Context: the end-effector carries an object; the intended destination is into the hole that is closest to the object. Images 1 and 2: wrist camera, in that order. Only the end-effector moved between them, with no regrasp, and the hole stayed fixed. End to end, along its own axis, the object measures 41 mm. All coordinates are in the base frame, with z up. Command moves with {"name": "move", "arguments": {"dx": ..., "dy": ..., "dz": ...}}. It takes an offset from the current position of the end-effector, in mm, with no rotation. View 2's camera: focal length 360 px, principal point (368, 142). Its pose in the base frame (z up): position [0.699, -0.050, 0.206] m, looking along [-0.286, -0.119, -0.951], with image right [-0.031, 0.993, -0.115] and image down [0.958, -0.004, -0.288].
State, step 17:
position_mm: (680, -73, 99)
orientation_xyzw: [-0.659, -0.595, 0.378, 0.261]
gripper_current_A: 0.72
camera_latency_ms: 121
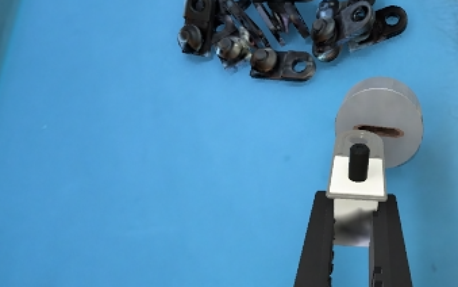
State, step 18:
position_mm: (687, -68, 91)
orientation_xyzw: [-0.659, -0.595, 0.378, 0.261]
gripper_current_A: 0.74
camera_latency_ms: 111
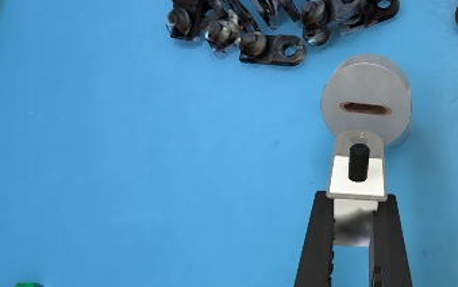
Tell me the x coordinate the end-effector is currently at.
687 mm

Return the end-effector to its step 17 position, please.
{"name": "move", "arguments": {"dx": -7, "dy": -5, "dz": 8}}
